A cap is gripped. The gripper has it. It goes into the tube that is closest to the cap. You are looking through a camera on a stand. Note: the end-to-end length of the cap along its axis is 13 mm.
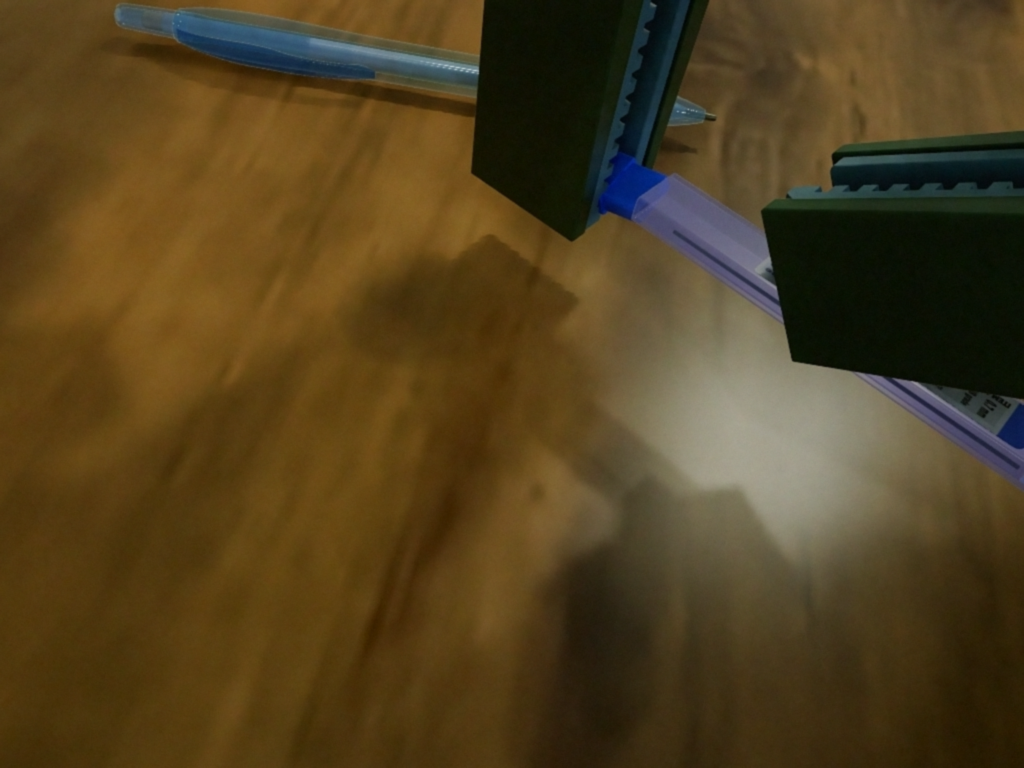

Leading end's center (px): [654, 200]
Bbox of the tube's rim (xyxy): [632, 174, 672, 216]
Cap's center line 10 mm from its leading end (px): [606, 181]
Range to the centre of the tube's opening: 15.5 cm
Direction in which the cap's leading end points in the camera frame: [0.75, 0.43, -0.51]
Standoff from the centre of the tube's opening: 1 mm
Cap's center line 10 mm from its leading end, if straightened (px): [608, 169]
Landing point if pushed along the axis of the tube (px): [658, 203]
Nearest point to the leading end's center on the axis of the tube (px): [648, 193]
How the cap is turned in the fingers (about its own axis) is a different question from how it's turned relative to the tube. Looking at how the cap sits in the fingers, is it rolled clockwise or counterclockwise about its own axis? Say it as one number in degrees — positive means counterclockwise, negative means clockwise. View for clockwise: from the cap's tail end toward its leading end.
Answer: -18
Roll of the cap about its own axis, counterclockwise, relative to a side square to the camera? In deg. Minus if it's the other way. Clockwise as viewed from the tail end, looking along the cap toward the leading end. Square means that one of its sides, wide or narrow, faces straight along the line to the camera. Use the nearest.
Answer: 36
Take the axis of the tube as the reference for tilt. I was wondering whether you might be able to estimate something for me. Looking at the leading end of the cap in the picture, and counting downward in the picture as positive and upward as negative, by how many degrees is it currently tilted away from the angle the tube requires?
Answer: -11°
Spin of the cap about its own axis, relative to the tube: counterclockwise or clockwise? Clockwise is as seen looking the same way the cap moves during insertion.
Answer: Clockwise
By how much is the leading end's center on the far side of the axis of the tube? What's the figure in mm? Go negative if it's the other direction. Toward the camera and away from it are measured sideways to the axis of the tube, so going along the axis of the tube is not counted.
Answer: 4
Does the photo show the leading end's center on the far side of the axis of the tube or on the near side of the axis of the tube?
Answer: Far side
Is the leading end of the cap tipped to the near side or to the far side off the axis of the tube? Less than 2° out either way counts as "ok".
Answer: Near side
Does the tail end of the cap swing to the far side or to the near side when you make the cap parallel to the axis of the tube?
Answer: Near side
